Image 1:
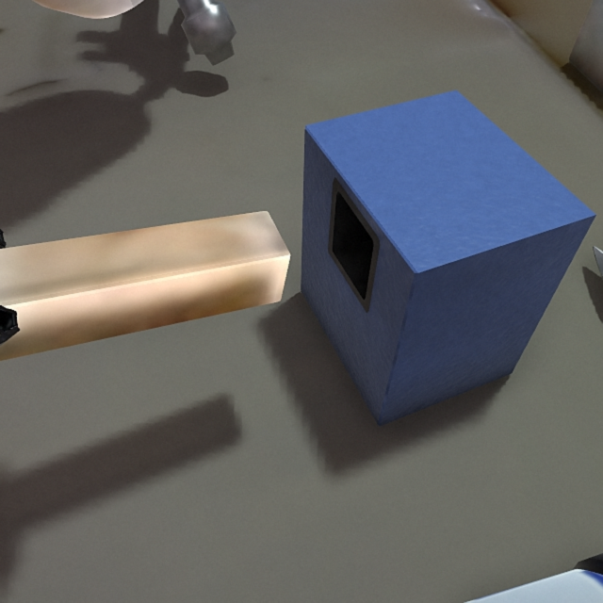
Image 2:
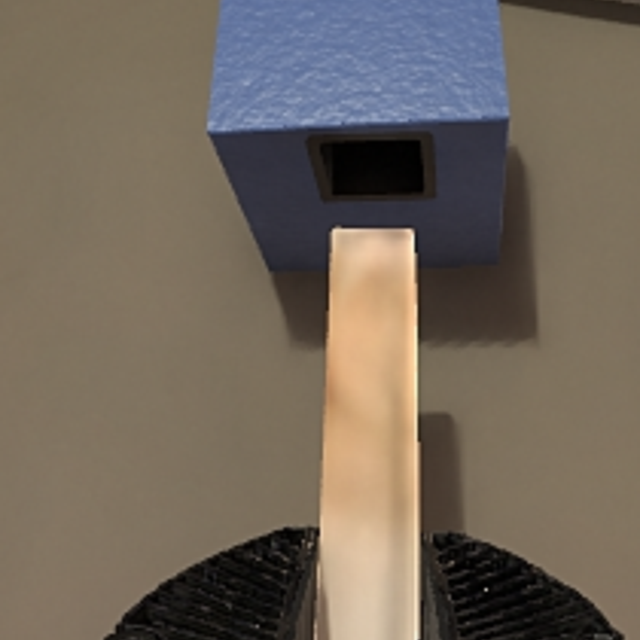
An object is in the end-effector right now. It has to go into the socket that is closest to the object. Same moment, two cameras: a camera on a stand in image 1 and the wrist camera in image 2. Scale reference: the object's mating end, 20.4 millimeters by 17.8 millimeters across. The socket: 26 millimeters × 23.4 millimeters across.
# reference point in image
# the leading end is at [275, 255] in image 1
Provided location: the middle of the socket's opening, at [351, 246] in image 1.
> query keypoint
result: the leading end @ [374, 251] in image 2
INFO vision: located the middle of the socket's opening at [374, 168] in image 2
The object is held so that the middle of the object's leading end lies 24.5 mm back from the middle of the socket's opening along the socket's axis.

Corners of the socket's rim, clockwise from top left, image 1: [336, 188], [374, 240], [364, 301], [331, 251]
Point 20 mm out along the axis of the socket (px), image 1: [289, 264]
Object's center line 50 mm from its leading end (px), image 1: [89, 291]
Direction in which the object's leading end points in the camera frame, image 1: [0.90, -0.20, 0.38]
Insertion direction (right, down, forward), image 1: [0.92, -0.30, 0.27]
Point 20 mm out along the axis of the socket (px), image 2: [374, 244]
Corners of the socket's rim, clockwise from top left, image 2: [317, 142], [421, 137], [425, 193], [331, 197]
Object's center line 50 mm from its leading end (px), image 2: [369, 466]
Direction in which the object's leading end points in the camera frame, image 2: [0.05, -0.83, 0.56]
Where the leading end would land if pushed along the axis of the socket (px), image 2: [374, 155]
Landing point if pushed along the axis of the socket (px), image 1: [353, 232]
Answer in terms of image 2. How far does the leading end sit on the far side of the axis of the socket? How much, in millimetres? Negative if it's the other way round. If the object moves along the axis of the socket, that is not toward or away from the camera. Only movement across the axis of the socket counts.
-6.1
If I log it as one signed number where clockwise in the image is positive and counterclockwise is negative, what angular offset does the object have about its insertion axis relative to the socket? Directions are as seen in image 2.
3°
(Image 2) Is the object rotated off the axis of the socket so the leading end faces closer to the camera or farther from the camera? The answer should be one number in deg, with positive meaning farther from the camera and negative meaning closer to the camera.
8
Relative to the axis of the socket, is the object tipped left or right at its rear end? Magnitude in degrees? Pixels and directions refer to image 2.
Left, 1°
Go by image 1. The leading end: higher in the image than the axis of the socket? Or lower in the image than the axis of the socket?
Higher
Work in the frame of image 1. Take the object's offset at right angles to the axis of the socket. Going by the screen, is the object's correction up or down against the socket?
The correction is down on the screen.
